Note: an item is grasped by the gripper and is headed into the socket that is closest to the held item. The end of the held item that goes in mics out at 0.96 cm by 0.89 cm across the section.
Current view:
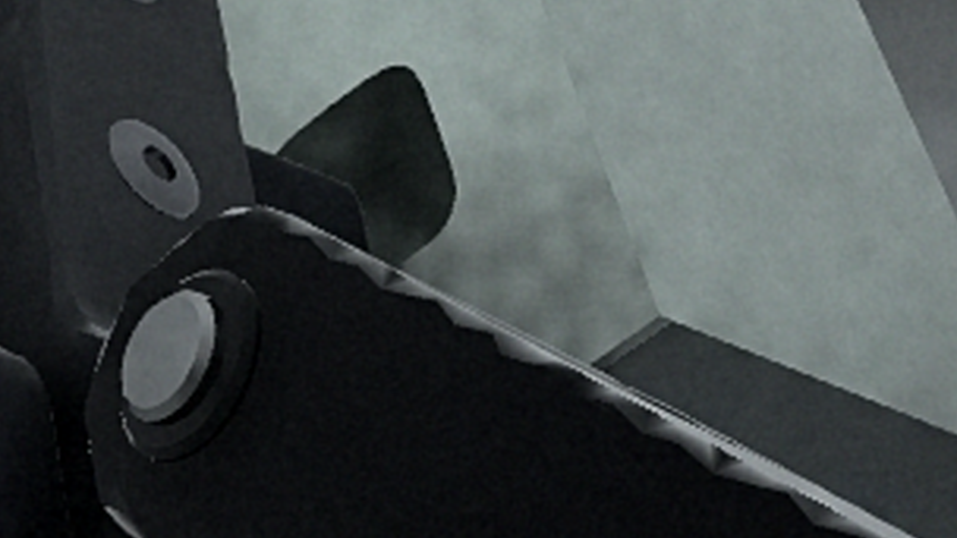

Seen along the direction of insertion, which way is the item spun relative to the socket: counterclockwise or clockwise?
It's spun clockwise.
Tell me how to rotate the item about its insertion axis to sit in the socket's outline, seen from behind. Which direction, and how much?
Counterclockwise, 10.0 degrees
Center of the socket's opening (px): (357, 189)
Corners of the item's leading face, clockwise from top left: (258, 231), (364, 172), (385, 300), (277, 357)
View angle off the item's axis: 46.2°
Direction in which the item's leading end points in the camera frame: [0.69, 0.21, 0.69]
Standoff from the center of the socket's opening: 1.2 mm
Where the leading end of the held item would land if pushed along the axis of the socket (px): (334, 270)
